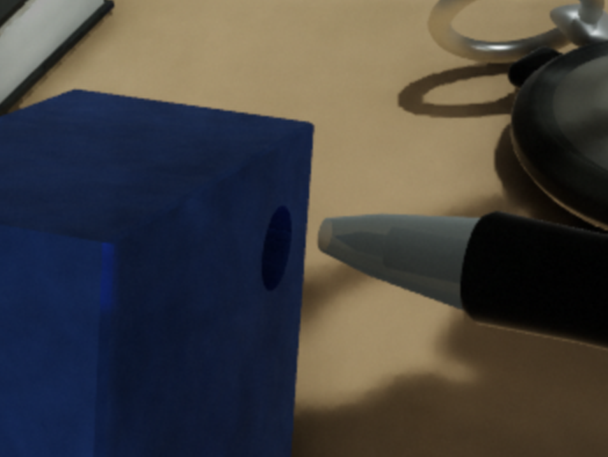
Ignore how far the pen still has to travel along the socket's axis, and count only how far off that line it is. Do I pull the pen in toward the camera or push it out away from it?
Pull it in toward the camera, 7.5 mm.
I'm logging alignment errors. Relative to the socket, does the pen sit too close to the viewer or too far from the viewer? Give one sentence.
It sits too far from the viewer.
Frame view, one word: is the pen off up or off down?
up
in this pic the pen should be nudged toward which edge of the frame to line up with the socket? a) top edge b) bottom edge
b
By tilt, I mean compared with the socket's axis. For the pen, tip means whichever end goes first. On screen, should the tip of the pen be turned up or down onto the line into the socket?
down
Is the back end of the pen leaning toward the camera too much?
Yes
